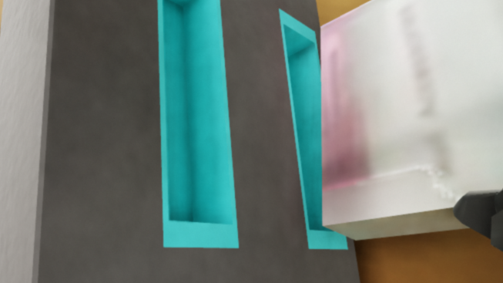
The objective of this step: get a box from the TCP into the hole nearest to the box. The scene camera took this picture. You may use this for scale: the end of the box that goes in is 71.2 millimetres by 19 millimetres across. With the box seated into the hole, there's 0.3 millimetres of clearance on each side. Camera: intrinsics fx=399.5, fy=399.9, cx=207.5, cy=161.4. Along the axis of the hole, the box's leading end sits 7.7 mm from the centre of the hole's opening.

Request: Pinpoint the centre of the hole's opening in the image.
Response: [312, 125]
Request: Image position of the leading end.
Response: [337, 127]
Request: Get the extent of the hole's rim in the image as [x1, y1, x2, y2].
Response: [283, 23, 343, 232]
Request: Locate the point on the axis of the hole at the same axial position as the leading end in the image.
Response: [332, 117]
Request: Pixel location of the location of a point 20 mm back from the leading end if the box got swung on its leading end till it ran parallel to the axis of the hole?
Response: [398, 106]
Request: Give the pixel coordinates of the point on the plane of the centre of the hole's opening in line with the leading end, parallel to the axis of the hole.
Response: [316, 134]
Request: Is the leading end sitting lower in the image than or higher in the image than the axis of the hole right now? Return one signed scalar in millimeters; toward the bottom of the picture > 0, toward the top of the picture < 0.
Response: 3
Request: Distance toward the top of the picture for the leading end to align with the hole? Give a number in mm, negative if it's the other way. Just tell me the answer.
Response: 3
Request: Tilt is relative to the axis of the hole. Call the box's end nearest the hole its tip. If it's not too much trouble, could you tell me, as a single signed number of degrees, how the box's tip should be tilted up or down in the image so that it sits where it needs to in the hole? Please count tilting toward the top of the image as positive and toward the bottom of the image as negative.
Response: -2.0°
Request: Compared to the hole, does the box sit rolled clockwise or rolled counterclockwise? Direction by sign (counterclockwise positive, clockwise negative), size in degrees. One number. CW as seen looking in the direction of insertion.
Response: -10.8
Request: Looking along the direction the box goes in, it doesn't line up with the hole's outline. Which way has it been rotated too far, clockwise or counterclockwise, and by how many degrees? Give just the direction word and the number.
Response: clockwise 10.8
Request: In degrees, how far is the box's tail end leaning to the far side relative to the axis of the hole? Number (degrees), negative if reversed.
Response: 0.5
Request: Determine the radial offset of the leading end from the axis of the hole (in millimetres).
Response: 4
